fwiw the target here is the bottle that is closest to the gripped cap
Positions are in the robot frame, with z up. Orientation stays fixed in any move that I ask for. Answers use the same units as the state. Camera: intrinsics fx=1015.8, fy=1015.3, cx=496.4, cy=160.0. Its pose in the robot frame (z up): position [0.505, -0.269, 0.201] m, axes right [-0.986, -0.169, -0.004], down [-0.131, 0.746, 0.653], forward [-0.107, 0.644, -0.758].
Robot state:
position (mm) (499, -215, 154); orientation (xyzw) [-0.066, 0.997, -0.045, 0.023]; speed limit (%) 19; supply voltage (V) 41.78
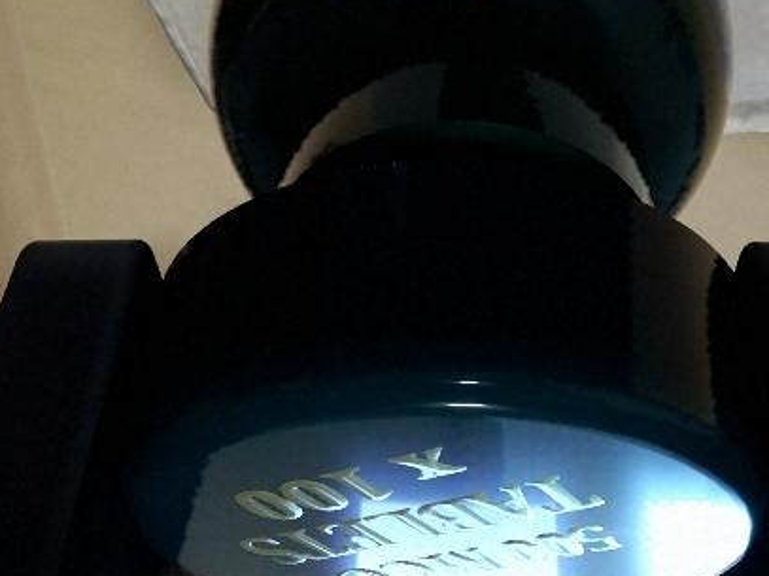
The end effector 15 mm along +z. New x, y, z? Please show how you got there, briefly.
Now at (499, -215, 154)
Move by (0, 0, 15)
x: 499 + 0 = 499
y: -215 + 0 = -215
z: 154 + 15 = 169
Final answer: (499, -215, 169)
